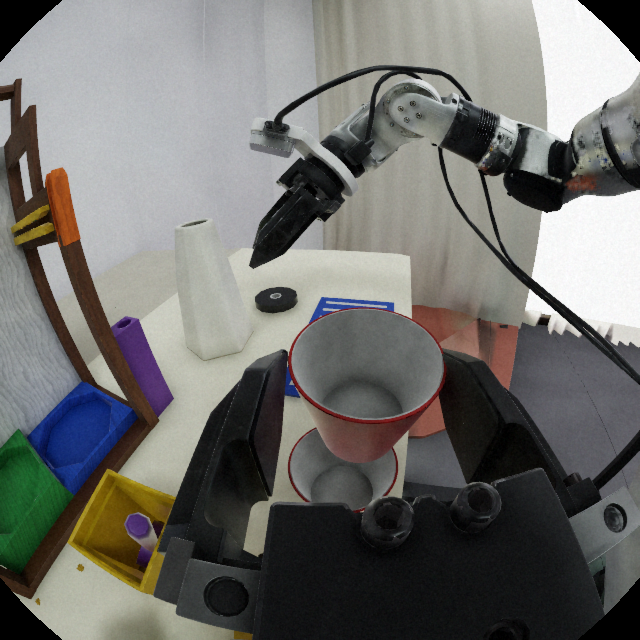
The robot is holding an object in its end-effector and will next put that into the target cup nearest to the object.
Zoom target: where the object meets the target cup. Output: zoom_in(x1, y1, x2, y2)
zoom_in(210, 260, 540, 590)
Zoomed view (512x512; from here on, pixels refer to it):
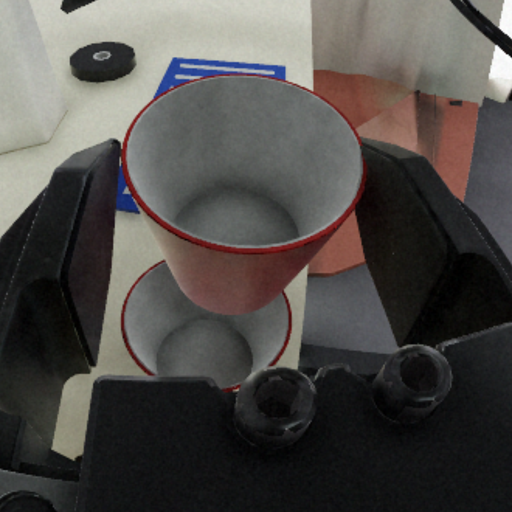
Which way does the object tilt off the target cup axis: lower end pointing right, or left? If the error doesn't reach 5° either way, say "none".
none
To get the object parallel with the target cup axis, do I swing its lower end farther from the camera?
No
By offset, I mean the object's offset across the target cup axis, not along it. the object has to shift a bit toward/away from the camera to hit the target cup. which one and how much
toward, 10.2 mm
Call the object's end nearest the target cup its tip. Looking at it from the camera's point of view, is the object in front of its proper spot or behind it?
behind
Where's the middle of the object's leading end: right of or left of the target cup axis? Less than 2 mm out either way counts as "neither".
Right
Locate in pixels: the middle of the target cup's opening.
(206, 315)
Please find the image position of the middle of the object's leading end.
(231, 262)
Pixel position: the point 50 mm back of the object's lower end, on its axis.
(246, 145)
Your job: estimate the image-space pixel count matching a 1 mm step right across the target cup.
3.2
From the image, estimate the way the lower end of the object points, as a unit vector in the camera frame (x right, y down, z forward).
[0.04, 0.79, 0.62]
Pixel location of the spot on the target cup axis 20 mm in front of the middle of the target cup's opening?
(208, 281)
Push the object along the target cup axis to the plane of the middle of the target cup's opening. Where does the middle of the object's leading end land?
(228, 290)
